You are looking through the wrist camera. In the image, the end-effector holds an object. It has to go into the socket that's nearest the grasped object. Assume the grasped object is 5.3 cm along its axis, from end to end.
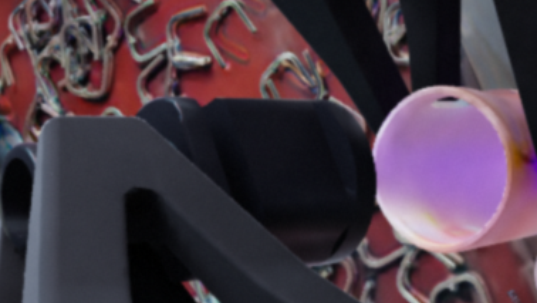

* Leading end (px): (325, 181)
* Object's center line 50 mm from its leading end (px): (37, 196)
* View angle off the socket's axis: 31°
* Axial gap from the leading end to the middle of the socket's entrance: 27.6 mm
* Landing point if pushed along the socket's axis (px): (412, 174)
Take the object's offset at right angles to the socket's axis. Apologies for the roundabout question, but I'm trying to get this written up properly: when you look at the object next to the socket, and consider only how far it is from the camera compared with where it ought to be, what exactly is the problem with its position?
It's too far from the camera
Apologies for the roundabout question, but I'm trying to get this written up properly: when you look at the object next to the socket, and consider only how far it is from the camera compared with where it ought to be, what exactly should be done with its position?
Move it closer to the camera
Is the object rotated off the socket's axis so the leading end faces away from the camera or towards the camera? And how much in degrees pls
Towards, 13°
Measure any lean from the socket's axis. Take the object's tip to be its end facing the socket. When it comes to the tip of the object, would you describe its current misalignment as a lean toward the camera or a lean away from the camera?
Toward
